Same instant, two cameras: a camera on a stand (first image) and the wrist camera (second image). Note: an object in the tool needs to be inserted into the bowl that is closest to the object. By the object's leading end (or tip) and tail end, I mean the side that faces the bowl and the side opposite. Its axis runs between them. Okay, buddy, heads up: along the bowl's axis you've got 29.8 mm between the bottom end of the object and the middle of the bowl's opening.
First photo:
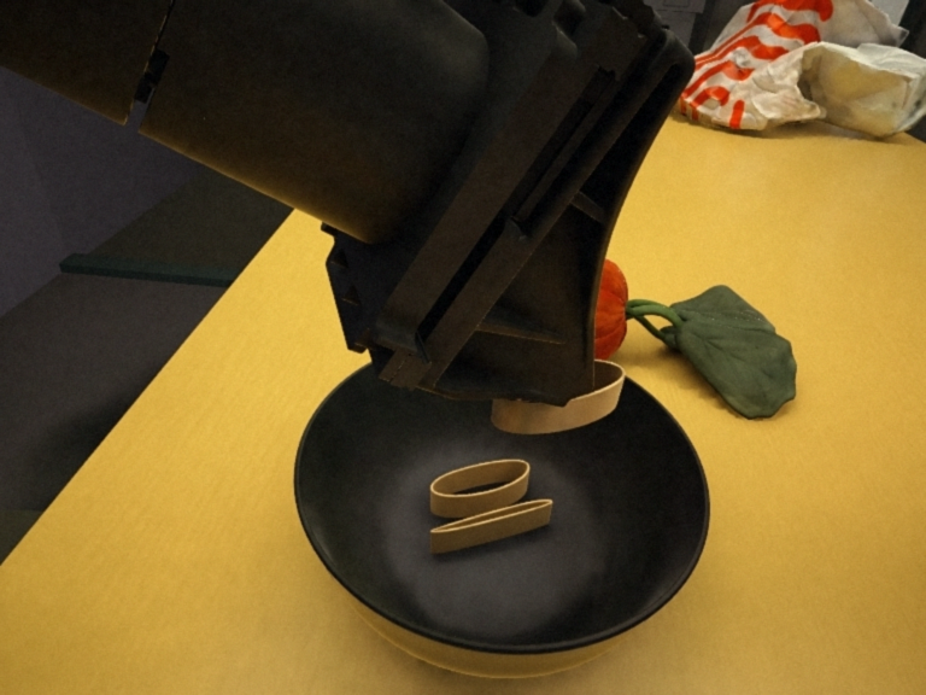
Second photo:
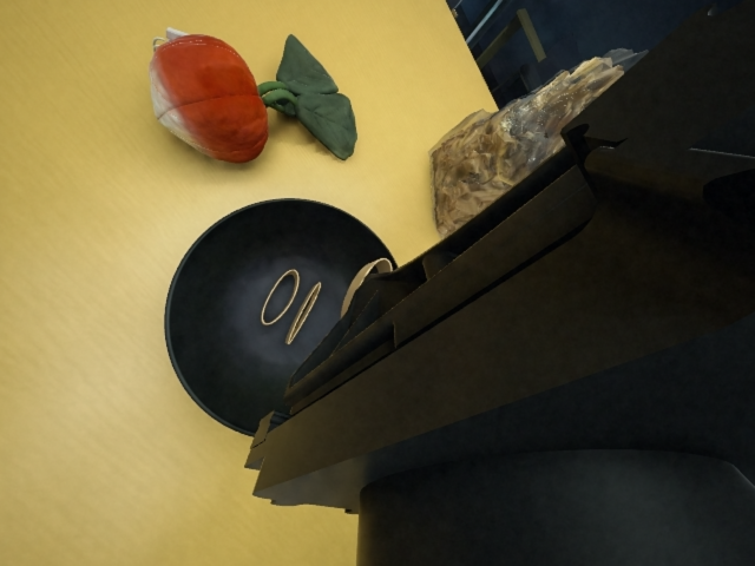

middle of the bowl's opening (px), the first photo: (501, 448)
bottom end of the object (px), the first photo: (555, 410)
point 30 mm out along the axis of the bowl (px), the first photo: (508, 394)
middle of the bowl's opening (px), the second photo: (320, 308)
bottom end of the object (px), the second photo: (361, 295)
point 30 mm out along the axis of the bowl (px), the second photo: (335, 304)
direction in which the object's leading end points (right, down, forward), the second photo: [-0.55, 0.15, 0.82]
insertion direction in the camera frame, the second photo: [-0.53, 0.17, 0.83]
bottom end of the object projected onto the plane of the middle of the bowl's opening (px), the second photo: (343, 300)
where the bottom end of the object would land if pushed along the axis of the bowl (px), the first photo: (544, 465)
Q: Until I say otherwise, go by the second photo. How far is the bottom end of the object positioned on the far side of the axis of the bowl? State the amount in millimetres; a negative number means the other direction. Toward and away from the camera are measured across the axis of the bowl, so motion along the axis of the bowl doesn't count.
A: 19.4
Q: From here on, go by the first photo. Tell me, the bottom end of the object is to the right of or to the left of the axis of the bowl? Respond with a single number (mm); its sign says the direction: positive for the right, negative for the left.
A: 18.8
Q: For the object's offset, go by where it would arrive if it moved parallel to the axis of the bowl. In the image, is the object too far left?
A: No
